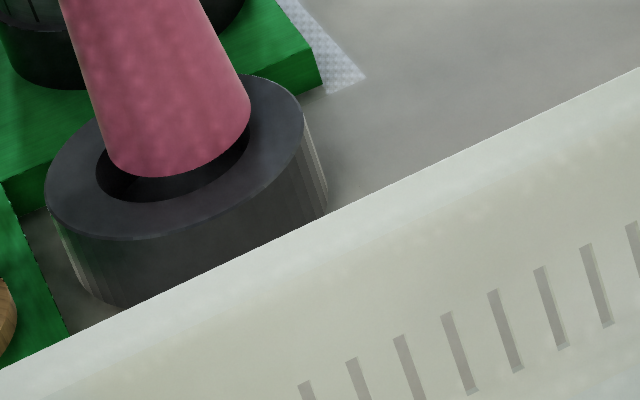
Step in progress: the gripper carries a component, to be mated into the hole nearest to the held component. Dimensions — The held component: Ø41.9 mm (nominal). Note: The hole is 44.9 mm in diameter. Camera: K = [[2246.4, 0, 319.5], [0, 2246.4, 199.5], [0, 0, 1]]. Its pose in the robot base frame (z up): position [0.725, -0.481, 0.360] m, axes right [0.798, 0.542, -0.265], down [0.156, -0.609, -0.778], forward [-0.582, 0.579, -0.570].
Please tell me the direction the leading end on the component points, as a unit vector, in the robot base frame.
[-0.05, 0.08, -1.00]

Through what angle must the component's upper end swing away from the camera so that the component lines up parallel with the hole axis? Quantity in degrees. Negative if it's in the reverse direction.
5

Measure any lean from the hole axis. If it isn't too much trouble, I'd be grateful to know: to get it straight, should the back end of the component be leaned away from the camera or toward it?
Away

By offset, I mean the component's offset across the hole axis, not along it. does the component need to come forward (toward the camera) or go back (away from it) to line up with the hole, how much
forward, 1.8 mm

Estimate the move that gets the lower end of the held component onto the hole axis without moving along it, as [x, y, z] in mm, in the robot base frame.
[-1.4, -4.2, 0.0]

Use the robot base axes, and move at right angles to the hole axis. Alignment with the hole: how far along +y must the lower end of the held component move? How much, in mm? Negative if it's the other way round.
-4.2

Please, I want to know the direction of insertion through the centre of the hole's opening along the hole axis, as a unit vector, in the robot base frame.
[0.00, 0.00, -1.00]

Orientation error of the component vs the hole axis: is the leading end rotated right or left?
right

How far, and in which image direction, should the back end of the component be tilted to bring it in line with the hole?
2° to the right

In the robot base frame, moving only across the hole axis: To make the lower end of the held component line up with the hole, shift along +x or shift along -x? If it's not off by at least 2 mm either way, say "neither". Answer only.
neither

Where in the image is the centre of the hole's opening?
[172, 151]

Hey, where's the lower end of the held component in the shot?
[178, 125]

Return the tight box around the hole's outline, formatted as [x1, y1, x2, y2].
[95, 103, 250, 202]

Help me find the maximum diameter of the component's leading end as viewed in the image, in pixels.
152

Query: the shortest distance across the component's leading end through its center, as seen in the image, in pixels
90

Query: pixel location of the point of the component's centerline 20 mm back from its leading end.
[155, 71]

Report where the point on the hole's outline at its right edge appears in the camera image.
[248, 123]

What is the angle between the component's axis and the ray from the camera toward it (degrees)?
53

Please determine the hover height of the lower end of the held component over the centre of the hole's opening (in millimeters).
6.1

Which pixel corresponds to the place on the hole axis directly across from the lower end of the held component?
[165, 134]

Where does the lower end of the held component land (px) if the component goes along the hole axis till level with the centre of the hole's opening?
[185, 143]

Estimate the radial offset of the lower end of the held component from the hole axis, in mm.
4.5
